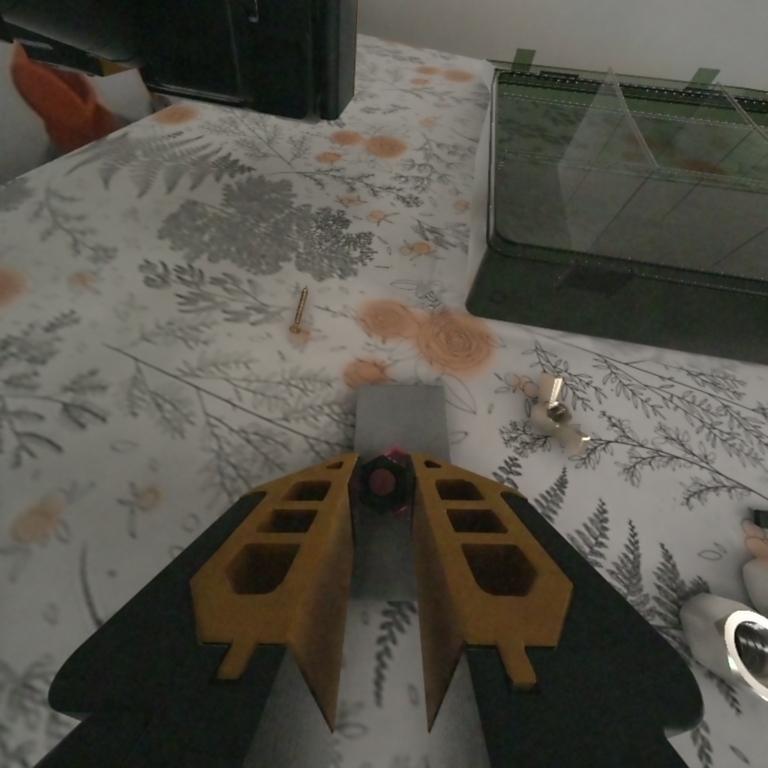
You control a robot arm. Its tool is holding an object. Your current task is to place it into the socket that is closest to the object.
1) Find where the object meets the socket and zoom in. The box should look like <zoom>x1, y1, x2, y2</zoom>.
<zoom>310, 410, 440, 540</zoom>
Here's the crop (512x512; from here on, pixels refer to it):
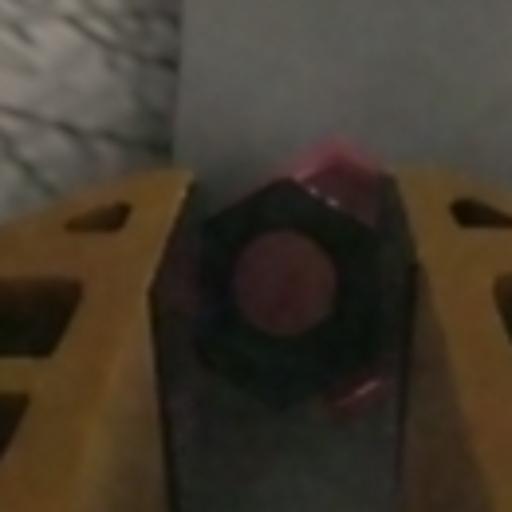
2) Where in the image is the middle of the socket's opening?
(338, 273)
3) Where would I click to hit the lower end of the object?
(285, 279)
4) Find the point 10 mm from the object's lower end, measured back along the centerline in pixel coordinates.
(283, 291)
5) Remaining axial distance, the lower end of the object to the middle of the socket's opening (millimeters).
Unclear from nearly end-on: about 0 to 10 mm. A look from the side would settle it.
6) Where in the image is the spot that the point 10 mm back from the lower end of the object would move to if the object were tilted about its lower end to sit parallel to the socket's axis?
(287, 270)
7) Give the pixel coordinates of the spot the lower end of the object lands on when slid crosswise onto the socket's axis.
(341, 269)
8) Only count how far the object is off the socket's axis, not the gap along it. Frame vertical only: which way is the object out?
Toward the bottom
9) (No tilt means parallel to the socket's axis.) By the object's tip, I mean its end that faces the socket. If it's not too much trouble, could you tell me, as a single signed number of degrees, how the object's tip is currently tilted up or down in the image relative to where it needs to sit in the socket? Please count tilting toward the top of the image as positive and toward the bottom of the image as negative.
+10°
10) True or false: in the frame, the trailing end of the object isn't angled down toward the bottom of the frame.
False
